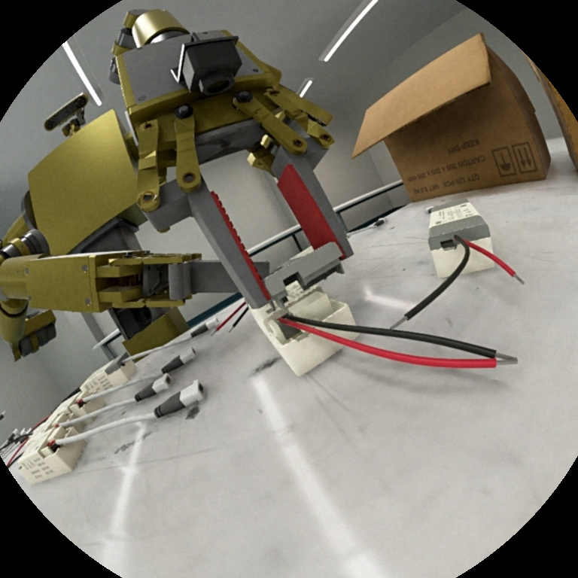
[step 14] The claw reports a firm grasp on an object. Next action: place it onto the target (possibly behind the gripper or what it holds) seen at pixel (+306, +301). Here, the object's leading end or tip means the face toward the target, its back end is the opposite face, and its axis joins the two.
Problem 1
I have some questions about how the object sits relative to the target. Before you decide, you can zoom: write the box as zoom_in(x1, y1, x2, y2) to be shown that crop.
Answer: zoom_in(260, 240, 370, 350)
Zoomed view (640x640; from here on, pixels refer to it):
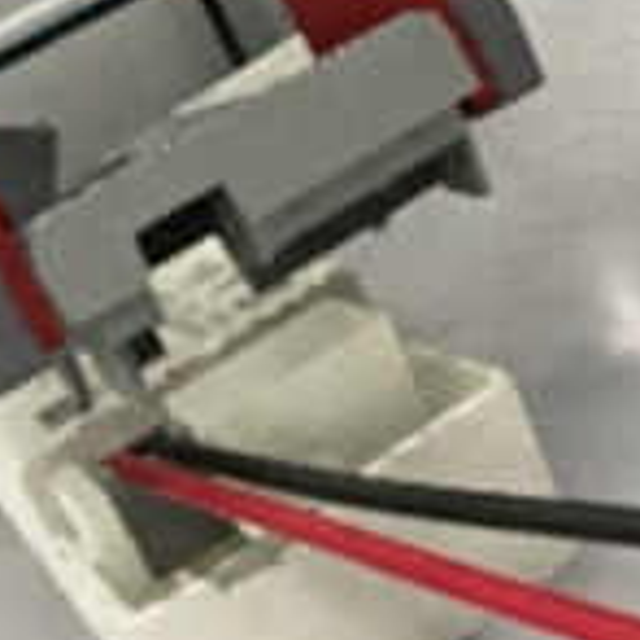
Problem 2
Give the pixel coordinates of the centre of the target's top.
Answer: (273, 357)
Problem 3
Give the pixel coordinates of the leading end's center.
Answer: (283, 312)
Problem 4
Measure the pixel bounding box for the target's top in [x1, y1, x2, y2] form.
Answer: [161, 295, 390, 427]
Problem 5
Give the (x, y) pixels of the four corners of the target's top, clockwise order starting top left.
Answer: (161, 399), (331, 295), (390, 312), (206, 427)
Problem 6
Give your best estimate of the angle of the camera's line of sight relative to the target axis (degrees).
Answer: 70.8
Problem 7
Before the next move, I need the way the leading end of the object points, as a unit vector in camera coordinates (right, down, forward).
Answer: [0.49, 0.87, 0.07]
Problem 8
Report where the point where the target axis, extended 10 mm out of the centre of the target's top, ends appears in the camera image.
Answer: (227, 264)
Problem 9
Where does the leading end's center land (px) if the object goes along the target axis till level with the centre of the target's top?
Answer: (312, 374)
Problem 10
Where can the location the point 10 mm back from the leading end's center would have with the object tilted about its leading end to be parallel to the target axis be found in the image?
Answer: (233, 209)
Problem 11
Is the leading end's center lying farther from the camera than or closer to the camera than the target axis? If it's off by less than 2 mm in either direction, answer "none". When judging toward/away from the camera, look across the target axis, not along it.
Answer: Closer
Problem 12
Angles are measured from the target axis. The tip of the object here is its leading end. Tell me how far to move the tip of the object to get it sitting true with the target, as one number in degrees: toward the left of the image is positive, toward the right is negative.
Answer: 3.1°
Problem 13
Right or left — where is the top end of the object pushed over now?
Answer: It is pushed over to the left.
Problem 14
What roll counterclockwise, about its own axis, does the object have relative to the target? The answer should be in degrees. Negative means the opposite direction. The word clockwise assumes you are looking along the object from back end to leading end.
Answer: 4.4
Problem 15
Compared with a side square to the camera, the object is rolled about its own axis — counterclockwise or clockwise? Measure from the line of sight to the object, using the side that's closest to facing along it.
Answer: Counterclockwise
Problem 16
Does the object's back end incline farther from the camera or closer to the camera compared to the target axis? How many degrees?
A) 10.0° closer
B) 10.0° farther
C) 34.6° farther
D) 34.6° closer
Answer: B
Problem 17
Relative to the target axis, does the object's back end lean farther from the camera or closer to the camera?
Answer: Farther
